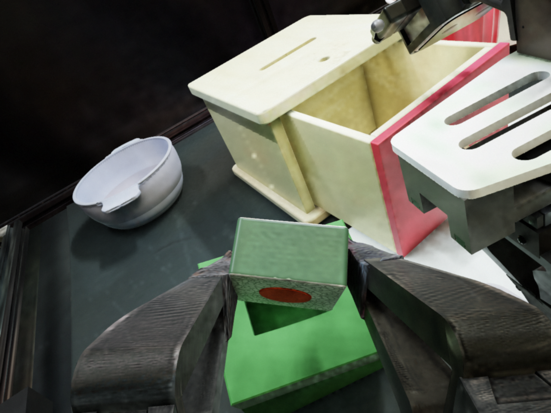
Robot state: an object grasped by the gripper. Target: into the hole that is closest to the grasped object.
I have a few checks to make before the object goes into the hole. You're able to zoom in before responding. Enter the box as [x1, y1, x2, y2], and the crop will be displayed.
[200, 190, 380, 370]
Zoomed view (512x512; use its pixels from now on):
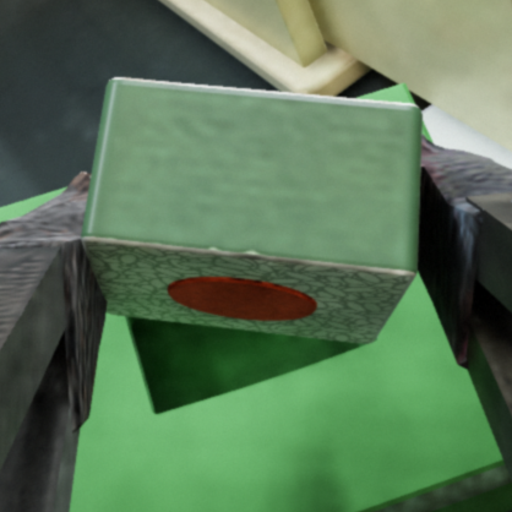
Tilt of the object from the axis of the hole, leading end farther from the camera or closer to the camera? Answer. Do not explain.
farther
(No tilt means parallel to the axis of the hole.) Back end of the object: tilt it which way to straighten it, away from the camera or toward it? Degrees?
Away from the camera, 4°
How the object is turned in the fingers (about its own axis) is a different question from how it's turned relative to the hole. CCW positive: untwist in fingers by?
+11°
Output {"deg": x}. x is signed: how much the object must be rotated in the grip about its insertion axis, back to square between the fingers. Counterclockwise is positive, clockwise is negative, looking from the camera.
{"deg": 11}
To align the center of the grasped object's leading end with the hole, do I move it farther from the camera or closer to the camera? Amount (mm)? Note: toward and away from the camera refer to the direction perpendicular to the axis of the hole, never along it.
0 mm
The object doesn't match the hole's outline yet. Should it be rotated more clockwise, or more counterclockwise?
It should be rotated more counterclockwise.
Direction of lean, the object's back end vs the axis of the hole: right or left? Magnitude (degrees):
1 deg right
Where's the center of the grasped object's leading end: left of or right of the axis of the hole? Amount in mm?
0 mm
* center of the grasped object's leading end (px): (245, 254)
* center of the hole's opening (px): (246, 312)
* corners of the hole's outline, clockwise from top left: (115, 284), (331, 214), (381, 341), (154, 418)
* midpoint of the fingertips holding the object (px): (248, 179)
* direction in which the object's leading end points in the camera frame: [0.01, 0.43, 0.90]
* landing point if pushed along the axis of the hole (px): (247, 313)
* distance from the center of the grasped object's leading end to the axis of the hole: 0 mm
